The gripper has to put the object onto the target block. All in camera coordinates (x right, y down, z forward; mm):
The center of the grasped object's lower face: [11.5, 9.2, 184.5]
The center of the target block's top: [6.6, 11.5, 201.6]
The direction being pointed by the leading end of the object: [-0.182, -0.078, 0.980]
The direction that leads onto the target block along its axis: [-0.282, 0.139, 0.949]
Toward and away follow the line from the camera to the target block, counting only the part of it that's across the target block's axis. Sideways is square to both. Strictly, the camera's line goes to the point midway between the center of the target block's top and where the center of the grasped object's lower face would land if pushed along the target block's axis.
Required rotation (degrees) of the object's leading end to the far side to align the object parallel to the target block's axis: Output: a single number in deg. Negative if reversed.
-8.9
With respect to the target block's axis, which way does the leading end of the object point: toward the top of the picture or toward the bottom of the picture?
up
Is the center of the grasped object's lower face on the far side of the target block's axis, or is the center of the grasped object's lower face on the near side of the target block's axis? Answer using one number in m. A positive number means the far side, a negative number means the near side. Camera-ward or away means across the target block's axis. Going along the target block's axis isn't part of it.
-0.0003
